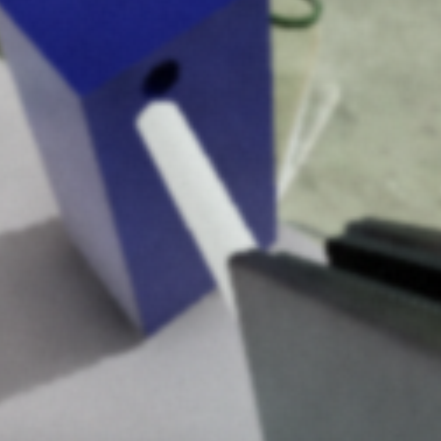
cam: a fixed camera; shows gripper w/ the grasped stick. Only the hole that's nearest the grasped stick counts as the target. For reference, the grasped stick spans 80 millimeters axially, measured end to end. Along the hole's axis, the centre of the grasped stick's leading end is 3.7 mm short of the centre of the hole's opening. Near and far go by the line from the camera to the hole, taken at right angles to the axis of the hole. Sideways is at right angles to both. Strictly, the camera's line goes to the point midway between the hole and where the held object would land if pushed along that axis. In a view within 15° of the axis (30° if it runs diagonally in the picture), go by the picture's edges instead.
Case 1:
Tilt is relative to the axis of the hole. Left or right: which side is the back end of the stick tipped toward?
Left
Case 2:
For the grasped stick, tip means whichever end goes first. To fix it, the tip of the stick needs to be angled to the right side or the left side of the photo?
It needs to be angled to the left side.
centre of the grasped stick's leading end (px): (154, 111)
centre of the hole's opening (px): (161, 79)
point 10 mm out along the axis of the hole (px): (200, 118)
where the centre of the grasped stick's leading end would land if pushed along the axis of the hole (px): (140, 96)
